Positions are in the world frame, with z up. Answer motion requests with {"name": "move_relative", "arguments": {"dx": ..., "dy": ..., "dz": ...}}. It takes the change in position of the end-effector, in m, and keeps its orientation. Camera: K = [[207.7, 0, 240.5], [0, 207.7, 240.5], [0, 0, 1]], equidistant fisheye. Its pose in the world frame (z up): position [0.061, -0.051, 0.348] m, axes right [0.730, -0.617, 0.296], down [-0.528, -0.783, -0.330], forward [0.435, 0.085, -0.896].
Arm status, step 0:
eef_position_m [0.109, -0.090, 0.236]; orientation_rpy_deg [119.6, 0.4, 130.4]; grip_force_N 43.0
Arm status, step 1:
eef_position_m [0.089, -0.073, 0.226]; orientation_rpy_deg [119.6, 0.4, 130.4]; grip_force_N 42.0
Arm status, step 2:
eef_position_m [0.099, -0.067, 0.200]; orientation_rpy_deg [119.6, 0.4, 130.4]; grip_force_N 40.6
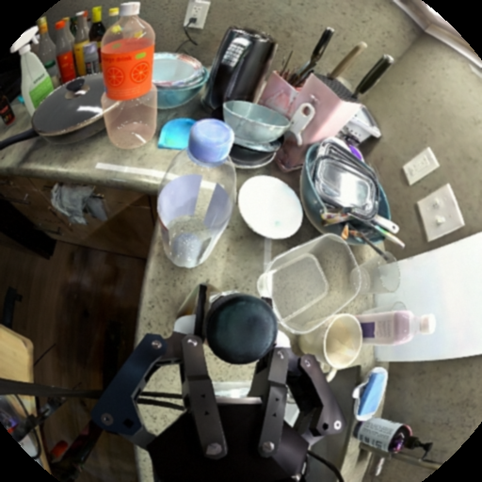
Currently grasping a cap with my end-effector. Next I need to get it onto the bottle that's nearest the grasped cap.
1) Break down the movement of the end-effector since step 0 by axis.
[-0.010, 0.023, -0.036]

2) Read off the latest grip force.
40.6 N

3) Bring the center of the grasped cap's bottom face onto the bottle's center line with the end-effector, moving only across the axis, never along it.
{"name": "move_relative", "arguments": {"dx": 0.003, "dy": 0.004, "dz": 0.000}}

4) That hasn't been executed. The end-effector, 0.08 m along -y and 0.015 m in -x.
{"name": "move_relative", "arguments": {"dx": -0.015, "dy": -0.080, "dz": 0.000}}
